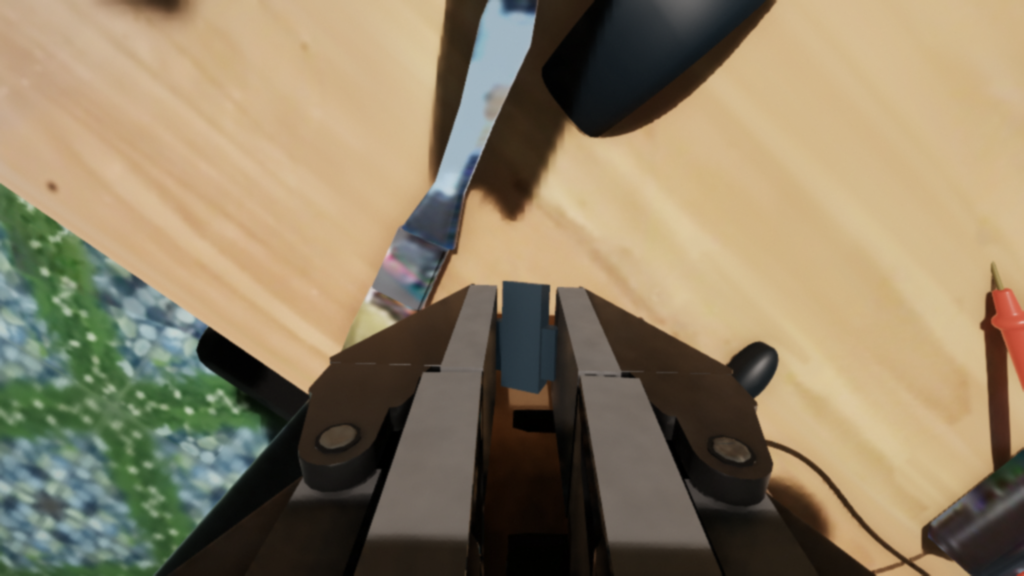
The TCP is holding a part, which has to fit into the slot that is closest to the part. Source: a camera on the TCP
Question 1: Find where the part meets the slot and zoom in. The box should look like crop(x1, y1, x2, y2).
crop(350, 260, 650, 560)
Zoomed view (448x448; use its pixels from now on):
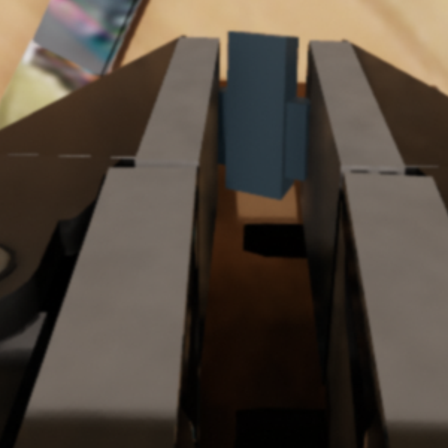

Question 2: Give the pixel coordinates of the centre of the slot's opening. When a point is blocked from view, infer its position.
x=299, y=240

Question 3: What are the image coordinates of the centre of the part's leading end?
x=259, y=187

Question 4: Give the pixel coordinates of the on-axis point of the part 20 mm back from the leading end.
x=263, y=59

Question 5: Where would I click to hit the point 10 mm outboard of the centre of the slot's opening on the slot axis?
x=302, y=187

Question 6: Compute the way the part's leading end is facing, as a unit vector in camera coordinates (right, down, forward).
[-0.02, 0.98, 0.18]

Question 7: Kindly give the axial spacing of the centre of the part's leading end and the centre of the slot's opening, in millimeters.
13.6 mm

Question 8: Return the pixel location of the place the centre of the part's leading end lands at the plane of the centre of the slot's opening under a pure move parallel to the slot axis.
x=257, y=263

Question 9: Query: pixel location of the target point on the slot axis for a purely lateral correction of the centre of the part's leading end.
x=303, y=168

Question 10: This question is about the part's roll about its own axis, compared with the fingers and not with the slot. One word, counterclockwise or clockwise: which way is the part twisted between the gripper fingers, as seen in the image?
clockwise

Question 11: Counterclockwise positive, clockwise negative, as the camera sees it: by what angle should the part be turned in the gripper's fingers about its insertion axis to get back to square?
24°

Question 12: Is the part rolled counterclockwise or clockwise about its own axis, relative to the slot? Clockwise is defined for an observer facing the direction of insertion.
clockwise

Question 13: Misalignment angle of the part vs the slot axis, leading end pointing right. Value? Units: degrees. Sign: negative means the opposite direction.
0

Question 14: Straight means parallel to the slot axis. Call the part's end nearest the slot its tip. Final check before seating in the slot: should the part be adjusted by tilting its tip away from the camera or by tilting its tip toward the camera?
It should be adjusted by tilting its tip 7° away from the camera.

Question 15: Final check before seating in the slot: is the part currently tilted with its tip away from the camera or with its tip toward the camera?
It is tilted with its tip 7° toward the camera.

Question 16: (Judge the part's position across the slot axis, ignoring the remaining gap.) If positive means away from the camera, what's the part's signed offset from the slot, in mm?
-6.7 mm

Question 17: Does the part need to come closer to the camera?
No.

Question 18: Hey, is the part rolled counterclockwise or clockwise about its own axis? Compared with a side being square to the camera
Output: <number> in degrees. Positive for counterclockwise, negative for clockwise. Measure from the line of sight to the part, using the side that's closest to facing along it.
-23
